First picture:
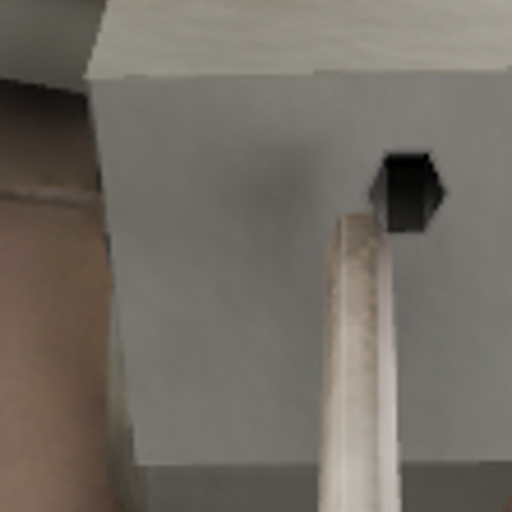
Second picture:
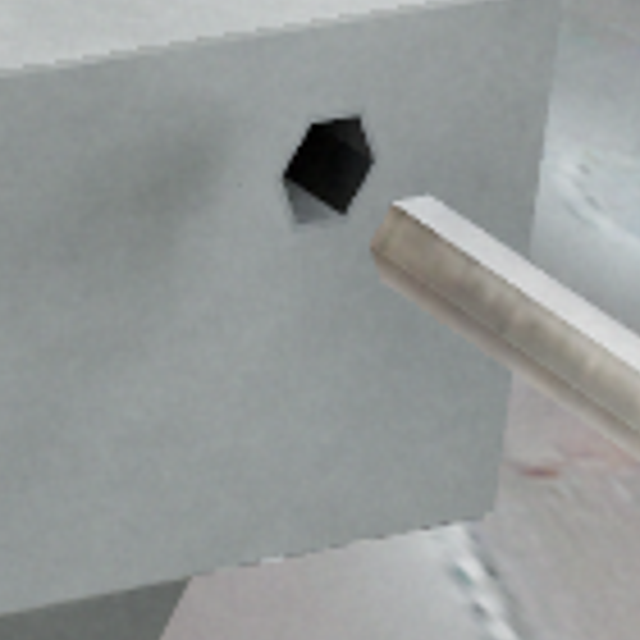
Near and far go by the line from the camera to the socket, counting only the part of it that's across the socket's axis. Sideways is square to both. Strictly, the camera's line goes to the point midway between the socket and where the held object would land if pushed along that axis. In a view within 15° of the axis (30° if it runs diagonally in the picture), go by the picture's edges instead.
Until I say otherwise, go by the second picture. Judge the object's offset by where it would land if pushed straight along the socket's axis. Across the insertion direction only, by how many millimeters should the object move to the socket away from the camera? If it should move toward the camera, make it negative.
+4.5 mm
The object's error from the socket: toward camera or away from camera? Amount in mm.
Toward camera, 4.5 mm.
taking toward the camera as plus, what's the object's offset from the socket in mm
+4.5 mm
